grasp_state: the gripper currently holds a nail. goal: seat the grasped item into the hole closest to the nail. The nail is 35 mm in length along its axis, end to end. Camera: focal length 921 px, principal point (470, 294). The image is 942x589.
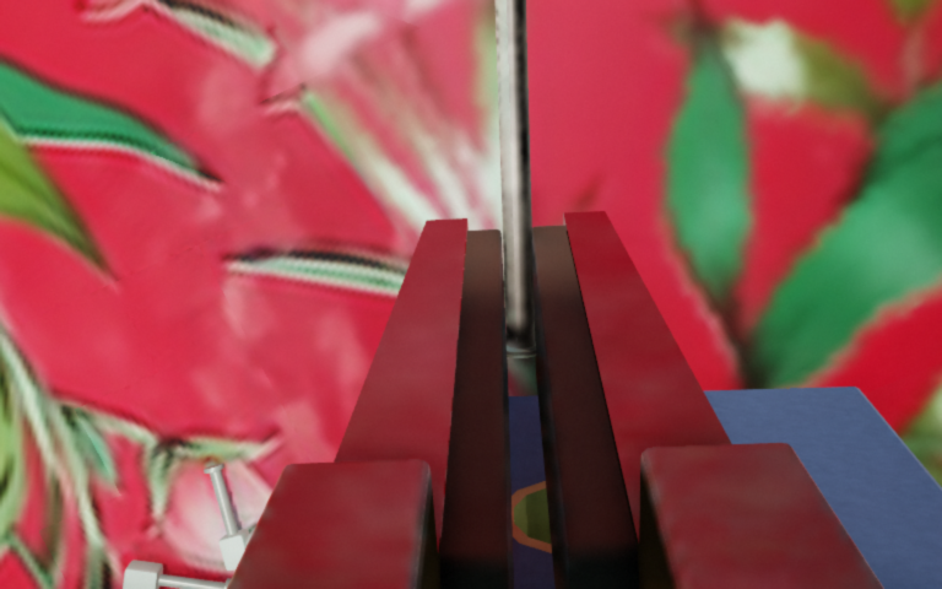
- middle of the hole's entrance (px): (564, 514)
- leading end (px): (521, 351)
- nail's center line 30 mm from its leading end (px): (510, 10)
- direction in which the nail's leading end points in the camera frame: [0.04, 0.97, 0.24]
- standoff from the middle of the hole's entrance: 18.6 mm
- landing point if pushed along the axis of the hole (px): (525, 523)
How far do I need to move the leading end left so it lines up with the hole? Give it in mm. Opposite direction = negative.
-3.8
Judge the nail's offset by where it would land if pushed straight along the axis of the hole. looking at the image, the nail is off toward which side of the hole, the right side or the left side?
the left side
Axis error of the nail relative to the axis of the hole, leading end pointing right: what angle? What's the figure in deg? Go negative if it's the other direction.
0
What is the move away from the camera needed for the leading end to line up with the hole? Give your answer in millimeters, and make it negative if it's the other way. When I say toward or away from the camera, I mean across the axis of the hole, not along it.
1.6
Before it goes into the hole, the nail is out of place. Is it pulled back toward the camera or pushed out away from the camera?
Pulled back
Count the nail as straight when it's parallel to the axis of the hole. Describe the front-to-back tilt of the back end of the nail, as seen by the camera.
Leaning away from the camera
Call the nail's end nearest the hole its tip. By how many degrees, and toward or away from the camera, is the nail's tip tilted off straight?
7 degrees, toward the camera.
